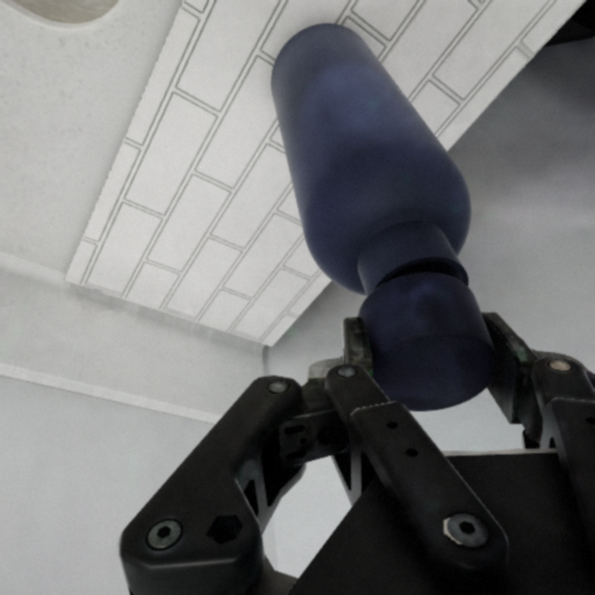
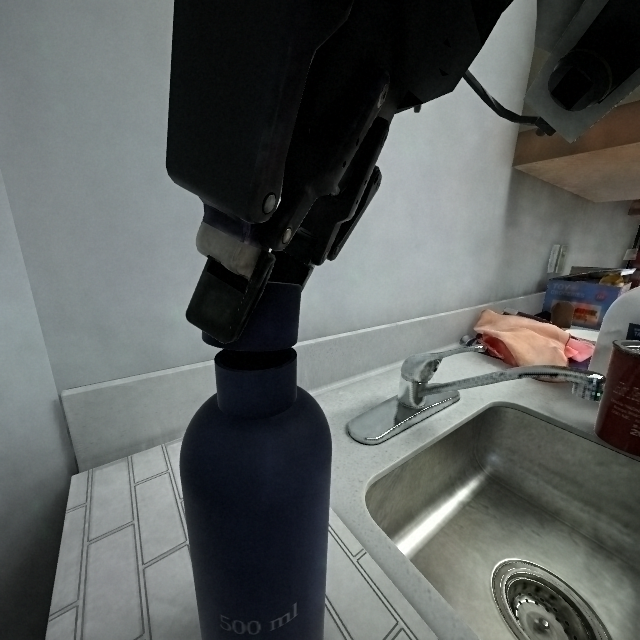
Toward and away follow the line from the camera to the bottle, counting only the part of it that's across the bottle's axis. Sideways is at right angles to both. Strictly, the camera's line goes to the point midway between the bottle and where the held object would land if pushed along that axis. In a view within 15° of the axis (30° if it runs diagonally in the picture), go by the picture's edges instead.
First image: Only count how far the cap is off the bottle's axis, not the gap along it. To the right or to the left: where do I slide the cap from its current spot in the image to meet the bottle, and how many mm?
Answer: To the right, 3.9 mm

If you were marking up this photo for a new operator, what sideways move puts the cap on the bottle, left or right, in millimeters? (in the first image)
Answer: Right, 3.9 mm

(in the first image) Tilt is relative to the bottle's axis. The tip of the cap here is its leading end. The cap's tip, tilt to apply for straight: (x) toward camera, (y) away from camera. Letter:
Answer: x

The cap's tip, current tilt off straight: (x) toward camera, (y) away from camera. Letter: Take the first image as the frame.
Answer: y

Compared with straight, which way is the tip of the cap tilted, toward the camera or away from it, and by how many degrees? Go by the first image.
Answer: Away from the camera, 4.4°

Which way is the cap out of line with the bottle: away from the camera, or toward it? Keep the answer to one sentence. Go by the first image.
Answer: It is out of line away from the camera.

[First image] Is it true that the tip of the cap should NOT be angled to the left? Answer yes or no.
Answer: no

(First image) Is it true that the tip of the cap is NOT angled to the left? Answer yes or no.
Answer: yes
